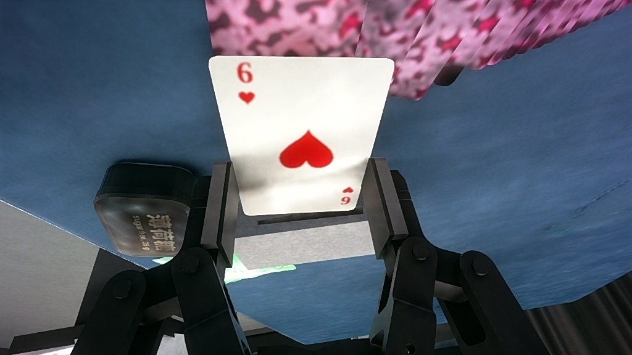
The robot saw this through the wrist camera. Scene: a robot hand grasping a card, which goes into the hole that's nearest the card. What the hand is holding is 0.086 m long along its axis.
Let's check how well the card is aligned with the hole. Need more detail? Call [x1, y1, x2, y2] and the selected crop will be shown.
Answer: [150, 40, 440, 330]
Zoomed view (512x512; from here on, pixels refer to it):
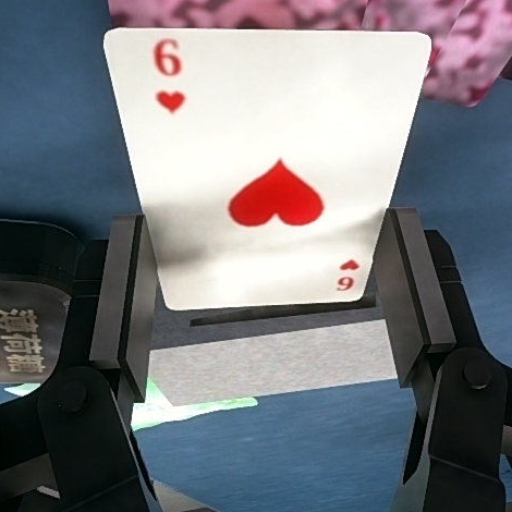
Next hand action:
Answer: Swing the card's back end 9° left, pivoting on its leading end. Move the card 4.6 mm right and 5.9 mm away from the camera. Then guide it straight in.
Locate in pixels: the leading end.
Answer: (265, 305)
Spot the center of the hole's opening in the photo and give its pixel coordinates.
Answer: (282, 310)
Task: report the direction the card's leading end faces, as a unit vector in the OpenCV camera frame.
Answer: [-0.05, 0.63, 0.78]
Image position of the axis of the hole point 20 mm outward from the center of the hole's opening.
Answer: (274, 277)
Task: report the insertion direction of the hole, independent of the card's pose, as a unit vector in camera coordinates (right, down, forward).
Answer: [0.11, 0.58, 0.81]
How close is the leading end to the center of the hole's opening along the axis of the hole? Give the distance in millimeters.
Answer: 15.9 mm
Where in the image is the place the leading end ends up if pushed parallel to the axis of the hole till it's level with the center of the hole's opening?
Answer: (273, 330)
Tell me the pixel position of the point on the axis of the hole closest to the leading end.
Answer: (276, 284)
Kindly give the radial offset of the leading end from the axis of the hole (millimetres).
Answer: 7.5
